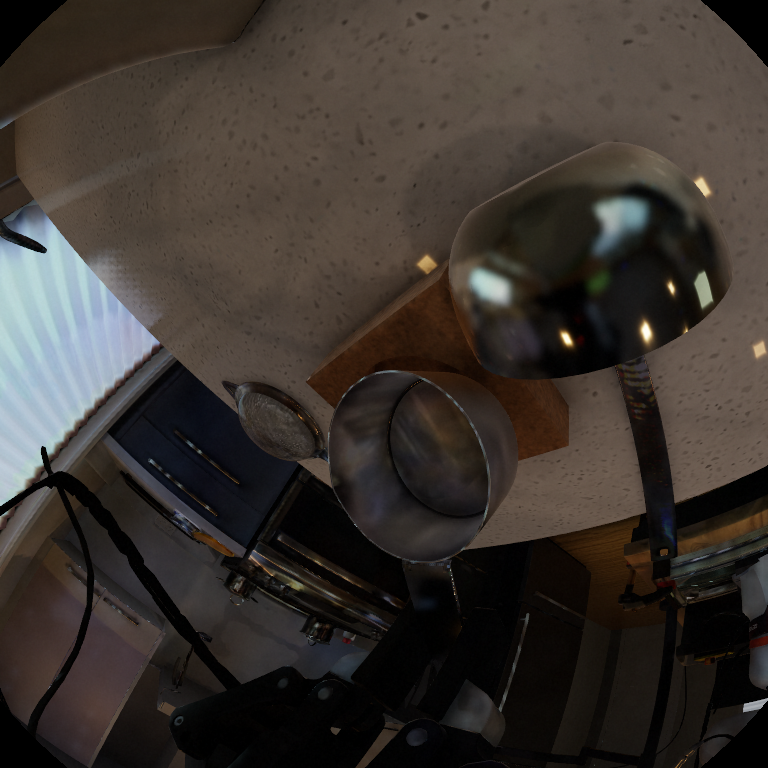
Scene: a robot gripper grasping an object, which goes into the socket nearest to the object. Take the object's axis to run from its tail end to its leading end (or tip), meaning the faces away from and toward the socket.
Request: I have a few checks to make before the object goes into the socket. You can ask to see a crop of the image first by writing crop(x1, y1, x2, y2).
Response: crop(300, 220, 740, 660)
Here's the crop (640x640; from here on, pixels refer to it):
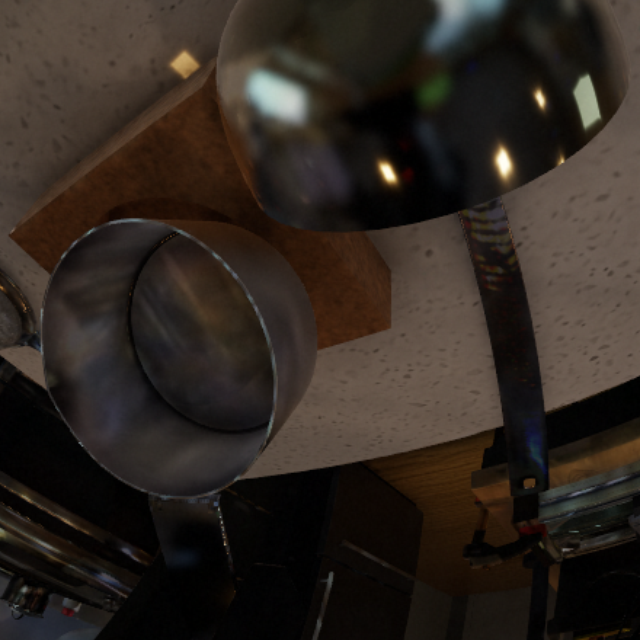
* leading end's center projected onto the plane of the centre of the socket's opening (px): [234, 268]
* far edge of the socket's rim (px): [163, 337]
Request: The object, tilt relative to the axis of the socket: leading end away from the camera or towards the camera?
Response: away
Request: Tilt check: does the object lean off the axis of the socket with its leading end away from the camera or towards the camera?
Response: away
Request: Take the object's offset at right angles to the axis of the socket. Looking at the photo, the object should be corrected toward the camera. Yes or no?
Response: No
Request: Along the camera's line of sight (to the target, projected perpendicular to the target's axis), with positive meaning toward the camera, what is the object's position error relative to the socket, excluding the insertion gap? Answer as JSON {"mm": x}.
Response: {"mm": 12.2}
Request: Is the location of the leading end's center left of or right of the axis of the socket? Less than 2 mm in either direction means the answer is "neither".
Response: right
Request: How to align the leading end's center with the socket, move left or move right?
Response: left
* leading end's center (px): [213, 332]
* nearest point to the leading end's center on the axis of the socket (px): [155, 342]
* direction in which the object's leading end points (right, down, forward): [0.65, -0.09, 0.75]
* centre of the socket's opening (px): [181, 281]
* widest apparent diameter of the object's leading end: 220 px
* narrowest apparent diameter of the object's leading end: 185 px
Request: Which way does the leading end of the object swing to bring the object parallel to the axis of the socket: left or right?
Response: left
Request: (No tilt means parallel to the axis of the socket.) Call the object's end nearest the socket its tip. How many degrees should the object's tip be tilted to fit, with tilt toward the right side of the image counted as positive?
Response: -25.8°
